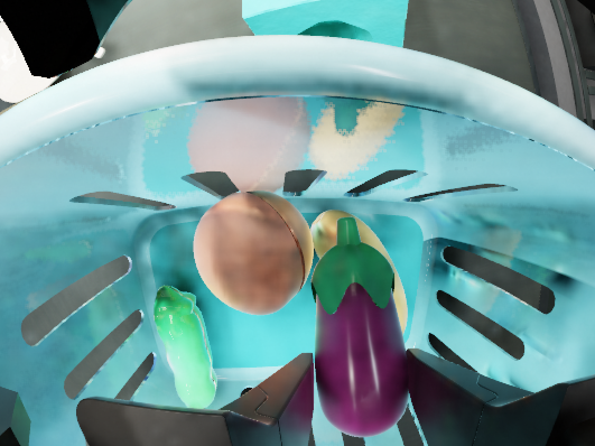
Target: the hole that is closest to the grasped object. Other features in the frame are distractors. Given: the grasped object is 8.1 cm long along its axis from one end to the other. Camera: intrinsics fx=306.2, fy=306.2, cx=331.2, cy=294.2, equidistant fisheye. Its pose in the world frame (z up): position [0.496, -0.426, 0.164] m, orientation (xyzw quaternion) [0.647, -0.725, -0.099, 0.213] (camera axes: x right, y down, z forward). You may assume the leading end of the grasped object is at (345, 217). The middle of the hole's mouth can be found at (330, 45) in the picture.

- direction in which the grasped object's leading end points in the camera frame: [-0.12, -0.97, -0.21]
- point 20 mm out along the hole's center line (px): (337, 90)
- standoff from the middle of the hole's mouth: 64.4 mm
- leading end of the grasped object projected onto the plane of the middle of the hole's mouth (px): (323, 48)
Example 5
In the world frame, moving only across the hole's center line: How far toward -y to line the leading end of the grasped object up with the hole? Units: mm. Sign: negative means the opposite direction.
2.1
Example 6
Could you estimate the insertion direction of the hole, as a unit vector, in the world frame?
[0.97, 0.00, -0.26]
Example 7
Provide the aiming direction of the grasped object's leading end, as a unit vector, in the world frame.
[0.97, 0.00, -0.24]
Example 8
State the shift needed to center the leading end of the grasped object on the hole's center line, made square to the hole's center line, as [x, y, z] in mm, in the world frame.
[0.5, -2.1, 2.0]
